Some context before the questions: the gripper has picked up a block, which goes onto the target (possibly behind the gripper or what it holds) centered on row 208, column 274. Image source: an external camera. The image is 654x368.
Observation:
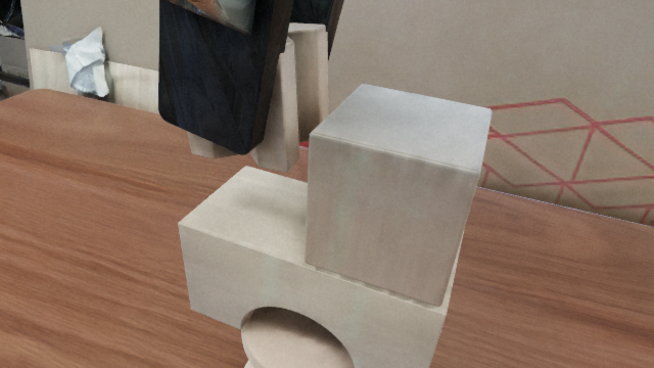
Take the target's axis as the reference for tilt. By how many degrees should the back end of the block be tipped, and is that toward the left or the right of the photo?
4°, toward the right.
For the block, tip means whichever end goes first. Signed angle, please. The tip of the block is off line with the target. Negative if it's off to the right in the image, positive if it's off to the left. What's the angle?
-4°
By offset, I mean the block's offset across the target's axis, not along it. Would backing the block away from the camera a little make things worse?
Yes
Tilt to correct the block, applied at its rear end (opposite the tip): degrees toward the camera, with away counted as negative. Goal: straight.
3°
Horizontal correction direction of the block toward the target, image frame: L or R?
R
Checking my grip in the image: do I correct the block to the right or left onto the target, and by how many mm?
Right, 2 mm
